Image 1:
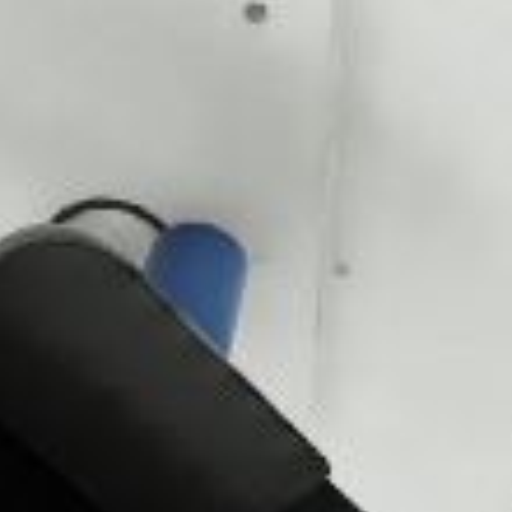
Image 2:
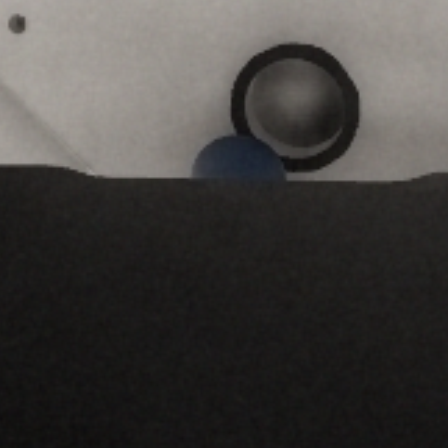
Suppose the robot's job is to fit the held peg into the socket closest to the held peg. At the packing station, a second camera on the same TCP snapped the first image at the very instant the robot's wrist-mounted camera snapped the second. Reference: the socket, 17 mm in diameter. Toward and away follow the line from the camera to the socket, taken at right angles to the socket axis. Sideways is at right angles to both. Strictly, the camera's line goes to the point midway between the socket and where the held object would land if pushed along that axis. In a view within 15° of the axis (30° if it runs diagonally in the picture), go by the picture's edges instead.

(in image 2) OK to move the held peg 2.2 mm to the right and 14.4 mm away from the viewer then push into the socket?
No. That move goes the wrong way. Swing the held peg's tail end 10.4° to the left, pivoting on its leading end. Move the held peg 2.2 mm to the right and 14.4 mm toward the viewer. Then push it straight in.

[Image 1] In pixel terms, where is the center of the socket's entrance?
x=111, y=247

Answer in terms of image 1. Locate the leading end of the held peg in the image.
x=198, y=262

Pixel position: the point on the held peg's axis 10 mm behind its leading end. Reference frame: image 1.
x=187, y=300

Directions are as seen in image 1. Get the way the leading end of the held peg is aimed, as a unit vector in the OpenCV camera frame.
[0.15, -0.67, 0.73]

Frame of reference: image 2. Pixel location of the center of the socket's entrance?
x=294, y=109

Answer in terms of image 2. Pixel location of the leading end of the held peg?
x=238, y=179

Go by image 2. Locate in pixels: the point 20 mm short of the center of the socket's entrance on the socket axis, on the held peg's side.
x=278, y=138

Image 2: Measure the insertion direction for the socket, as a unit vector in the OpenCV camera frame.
[0.22, -0.09, 0.97]

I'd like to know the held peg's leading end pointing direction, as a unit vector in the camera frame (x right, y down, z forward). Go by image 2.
[0.06, -0.18, 0.98]

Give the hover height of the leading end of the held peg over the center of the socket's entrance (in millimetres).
3.5

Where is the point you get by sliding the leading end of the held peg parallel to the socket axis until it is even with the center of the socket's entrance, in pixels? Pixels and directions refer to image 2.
x=241, y=173

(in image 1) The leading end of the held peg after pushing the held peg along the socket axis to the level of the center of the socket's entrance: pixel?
x=200, y=246
